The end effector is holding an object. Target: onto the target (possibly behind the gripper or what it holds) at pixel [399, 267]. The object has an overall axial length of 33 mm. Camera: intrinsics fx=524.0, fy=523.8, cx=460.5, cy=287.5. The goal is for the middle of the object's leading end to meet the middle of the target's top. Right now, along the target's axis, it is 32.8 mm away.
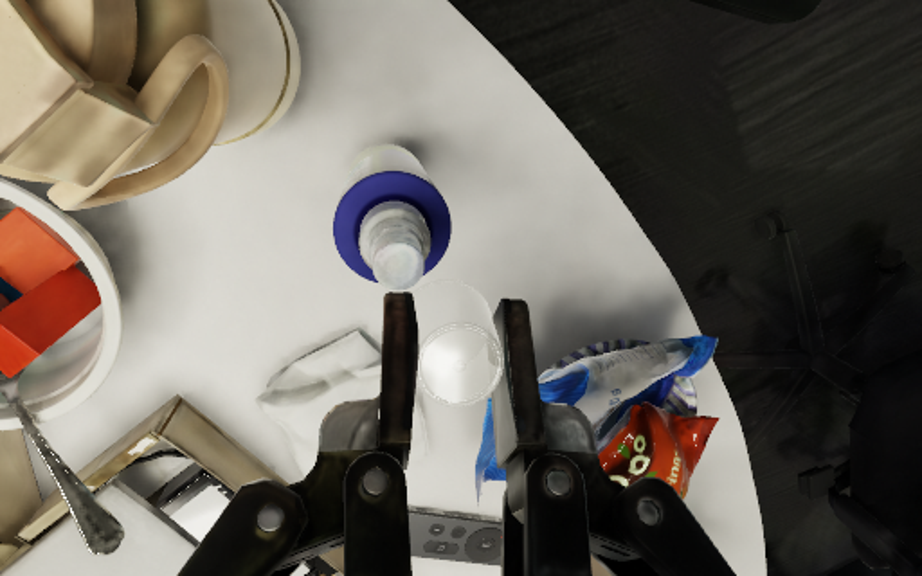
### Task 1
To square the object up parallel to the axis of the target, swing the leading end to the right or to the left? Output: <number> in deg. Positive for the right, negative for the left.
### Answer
0
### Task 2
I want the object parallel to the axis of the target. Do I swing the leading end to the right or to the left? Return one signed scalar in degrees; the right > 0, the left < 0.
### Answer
0
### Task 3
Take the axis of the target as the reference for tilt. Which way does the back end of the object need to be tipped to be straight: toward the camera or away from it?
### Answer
The back end needs to be tipped away from the camera.
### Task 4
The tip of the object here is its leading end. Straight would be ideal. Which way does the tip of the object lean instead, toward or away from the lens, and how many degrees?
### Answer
Away from the lens, 8°
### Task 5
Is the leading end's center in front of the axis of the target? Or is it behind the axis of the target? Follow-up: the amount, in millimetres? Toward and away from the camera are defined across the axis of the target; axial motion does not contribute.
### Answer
10 mm behind
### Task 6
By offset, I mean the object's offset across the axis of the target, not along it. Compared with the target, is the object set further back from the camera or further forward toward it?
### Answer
Further back
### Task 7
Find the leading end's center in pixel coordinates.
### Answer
(445, 325)
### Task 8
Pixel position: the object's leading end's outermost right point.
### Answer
(491, 313)
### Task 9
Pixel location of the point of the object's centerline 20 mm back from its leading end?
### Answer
(453, 347)
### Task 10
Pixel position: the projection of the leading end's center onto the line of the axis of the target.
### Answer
(405, 303)
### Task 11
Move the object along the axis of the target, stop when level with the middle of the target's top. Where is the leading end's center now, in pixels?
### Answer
(433, 286)
